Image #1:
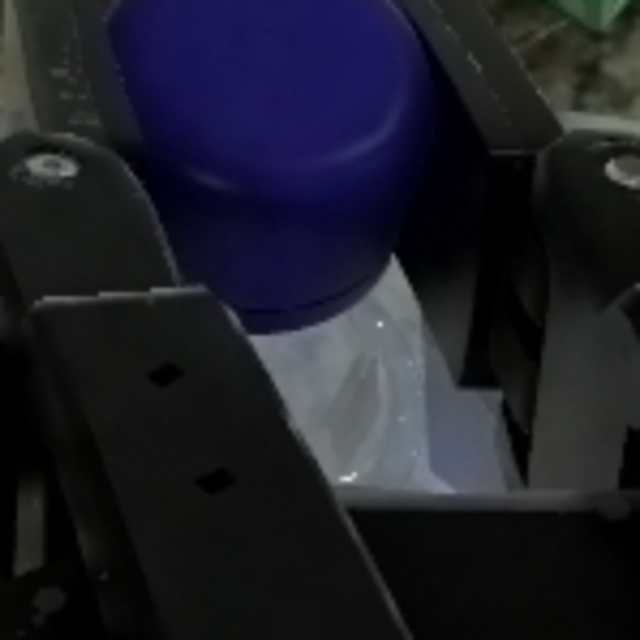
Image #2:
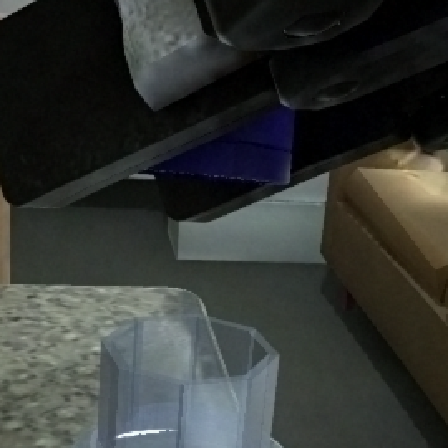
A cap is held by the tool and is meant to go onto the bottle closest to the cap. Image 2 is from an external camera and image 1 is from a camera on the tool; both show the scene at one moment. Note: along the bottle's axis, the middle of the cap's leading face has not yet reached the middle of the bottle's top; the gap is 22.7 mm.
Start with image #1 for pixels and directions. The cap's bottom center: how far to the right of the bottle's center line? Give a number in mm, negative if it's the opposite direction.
2
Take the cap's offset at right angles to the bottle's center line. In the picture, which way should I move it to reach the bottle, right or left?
left
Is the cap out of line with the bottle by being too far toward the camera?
No
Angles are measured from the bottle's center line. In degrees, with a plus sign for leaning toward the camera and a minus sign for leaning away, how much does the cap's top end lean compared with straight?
-7.8°
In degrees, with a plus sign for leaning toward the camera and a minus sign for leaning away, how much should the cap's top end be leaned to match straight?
+7.8°
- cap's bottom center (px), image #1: (236, 196)
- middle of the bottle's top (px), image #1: (252, 338)
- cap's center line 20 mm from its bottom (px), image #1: (266, 58)
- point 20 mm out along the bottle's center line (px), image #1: (230, 260)
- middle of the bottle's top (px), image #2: (191, 347)
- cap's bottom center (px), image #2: (177, 175)
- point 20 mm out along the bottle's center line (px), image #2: (201, 206)
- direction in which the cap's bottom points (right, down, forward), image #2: [-0.09, 0.99, 0.10]
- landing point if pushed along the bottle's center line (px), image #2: (167, 333)
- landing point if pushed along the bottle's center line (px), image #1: (259, 290)
